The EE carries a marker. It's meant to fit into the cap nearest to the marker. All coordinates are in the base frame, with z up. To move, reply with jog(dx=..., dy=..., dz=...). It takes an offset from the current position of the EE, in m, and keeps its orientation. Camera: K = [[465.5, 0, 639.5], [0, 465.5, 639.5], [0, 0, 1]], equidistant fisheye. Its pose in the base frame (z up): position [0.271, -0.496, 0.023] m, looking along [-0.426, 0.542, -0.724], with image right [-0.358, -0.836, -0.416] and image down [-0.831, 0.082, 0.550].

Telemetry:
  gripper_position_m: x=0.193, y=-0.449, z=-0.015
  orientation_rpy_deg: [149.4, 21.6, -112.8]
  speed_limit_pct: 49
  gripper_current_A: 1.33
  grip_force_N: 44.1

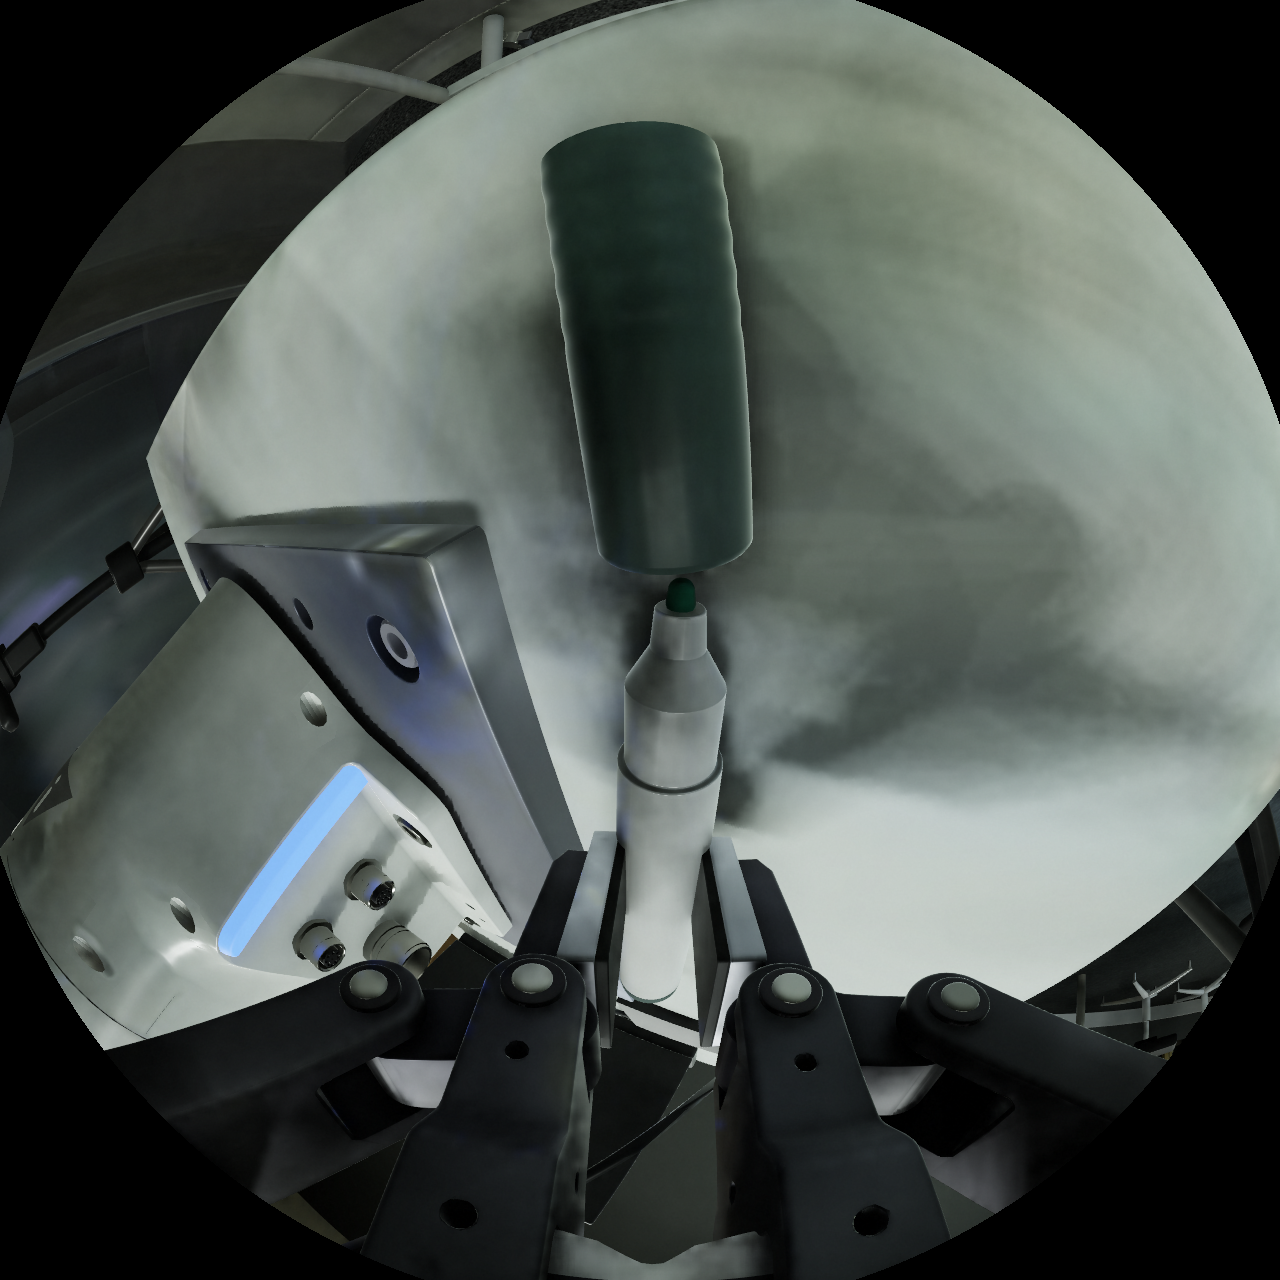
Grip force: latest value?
44.1 N
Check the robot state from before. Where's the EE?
x=0.193, y=-0.449, z=-0.015
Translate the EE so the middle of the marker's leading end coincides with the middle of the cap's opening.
jog(dx=0.007, dy=-0.004, dz=0.007)
